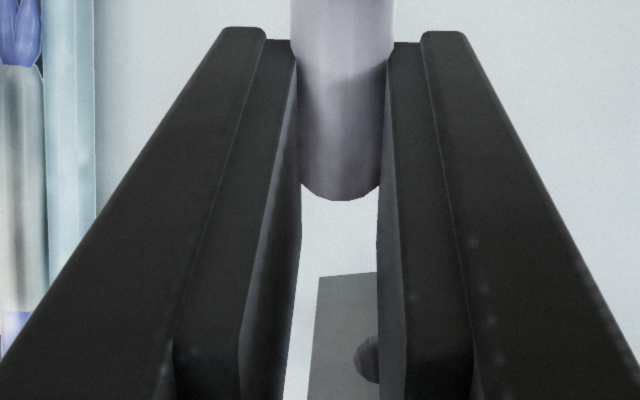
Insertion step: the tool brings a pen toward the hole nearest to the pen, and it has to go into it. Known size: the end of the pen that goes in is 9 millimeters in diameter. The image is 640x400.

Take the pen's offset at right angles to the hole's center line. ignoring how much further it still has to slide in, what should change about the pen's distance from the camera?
make it farther
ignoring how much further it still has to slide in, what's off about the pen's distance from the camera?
it's too close
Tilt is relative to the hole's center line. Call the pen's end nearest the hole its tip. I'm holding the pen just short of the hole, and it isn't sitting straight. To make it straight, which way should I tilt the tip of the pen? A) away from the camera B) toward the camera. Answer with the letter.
B
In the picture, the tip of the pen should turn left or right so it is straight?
right
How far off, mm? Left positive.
2.9 mm
